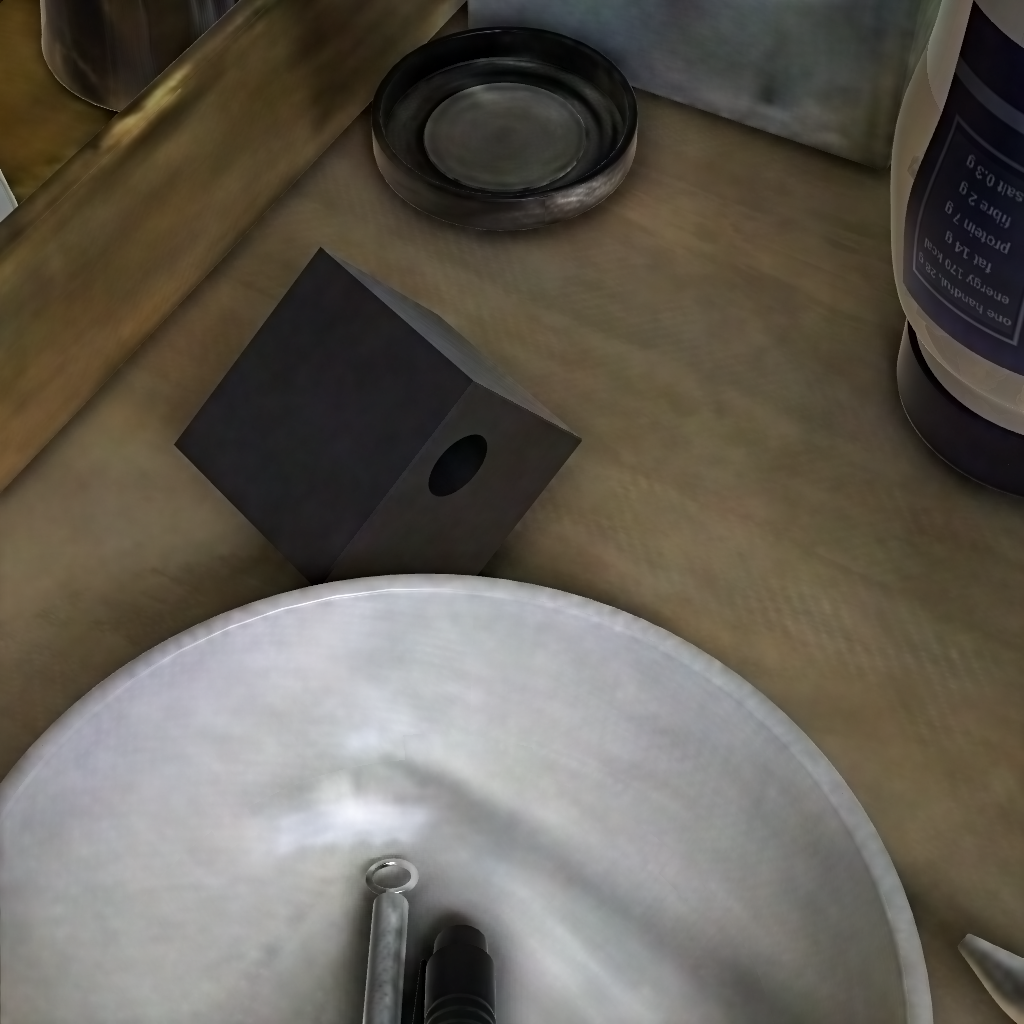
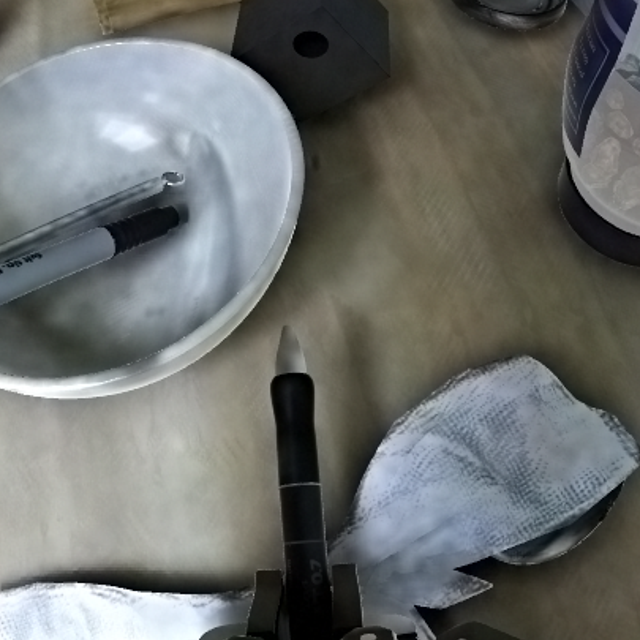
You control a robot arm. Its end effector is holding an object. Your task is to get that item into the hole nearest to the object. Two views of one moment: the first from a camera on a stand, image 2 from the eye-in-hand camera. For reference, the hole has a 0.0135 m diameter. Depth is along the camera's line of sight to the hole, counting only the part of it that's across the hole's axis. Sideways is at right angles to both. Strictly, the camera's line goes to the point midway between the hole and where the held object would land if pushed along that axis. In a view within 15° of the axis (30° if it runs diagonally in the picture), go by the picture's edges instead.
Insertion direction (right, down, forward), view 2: [0.06, -0.87, 0.50]
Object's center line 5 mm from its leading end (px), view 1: (989,962)
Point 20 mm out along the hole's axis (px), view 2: (307,80)
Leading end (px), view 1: (962,939)
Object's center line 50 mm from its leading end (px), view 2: (301,504)
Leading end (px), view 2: (287,326)
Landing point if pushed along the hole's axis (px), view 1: (456,475)
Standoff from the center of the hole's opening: 117.9 mm
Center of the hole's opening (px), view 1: (458,465)
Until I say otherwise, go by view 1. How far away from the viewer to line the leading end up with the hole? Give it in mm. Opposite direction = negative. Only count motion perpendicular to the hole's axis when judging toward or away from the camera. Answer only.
-1.9
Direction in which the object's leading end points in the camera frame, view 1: [-0.74, -0.61, 0.29]
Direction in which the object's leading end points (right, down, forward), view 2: [-0.08, -0.93, 0.37]
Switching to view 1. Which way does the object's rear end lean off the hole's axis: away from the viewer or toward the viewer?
Away
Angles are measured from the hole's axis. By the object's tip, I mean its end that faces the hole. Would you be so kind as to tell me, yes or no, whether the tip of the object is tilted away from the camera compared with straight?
No
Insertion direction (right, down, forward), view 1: [-0.65, -0.60, 0.47]
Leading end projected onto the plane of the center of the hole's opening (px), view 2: (309,49)
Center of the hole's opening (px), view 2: (310,44)
